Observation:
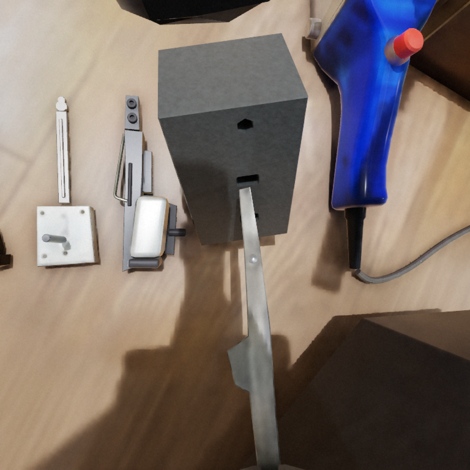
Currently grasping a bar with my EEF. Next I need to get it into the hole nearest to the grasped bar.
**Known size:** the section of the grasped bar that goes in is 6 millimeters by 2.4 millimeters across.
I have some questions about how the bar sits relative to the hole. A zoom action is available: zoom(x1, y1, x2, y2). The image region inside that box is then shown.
zoom(190, 150, 290, 250)
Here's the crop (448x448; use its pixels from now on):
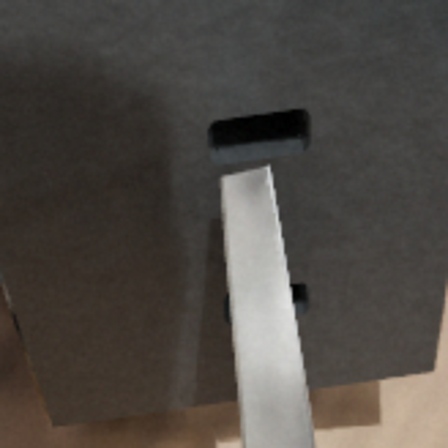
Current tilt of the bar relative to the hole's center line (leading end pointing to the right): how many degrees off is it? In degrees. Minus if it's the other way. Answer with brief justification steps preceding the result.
Leading end at (245,172)
20 mm back along its center line: (263,360)
If it were straight, that would be at (277,344)
The difference has a component of 17.4 px to the left
At about 11.15 px/mm, that's 17.4 / 11.15 = 1.6 mm
Its back end leans asin(1.6 / 20) = 5° that way, so its leading end points to the right
=> +5
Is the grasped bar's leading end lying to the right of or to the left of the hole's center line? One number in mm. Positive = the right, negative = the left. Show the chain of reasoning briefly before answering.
Leading end at (245,172), hole at (259,137)
Gap along the axis ≈ 3.9 mm
Pushed straight in, it lands at (239,142)
Its miss has a component of 20.4 px to the left
Scale that way ≈ 10.23 px/mm
Offset = 20.4 / 10.23 = 2.0 mm
=> -2.0
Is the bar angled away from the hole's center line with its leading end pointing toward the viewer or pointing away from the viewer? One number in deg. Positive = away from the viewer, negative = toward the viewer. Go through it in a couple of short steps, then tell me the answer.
Leading end at (245,172)
20 mm back along its center line: (263,360)
If it were straight, that would be at (277,344)
The difference has a component of 15.8 px away from the viewer
At about 5.93 px/mm, that's 15.8 / 5.93 = 2.7 mm
Its back end leans asin(2.7 / 20) = 8° that way, so its leading end points toward the viewer
=> -8
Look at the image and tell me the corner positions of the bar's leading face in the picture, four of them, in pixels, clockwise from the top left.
(219,168), (270,163), (271,176), (221,181)
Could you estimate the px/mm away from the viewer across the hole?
6.8
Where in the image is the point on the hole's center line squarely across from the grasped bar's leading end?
(265,167)
